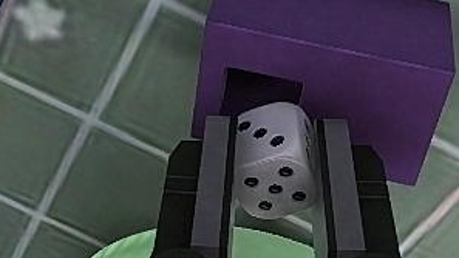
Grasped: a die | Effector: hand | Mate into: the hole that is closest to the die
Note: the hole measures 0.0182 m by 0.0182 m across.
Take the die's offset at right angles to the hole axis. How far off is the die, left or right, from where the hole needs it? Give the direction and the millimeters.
4.7 mm right

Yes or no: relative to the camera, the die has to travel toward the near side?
Yes

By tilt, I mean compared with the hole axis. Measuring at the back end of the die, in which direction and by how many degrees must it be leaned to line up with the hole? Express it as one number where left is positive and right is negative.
+8°

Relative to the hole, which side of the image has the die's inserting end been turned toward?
Left

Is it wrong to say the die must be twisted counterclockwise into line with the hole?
Yes

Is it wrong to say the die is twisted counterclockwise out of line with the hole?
No

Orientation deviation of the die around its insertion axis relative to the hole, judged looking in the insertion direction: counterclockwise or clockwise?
counterclockwise
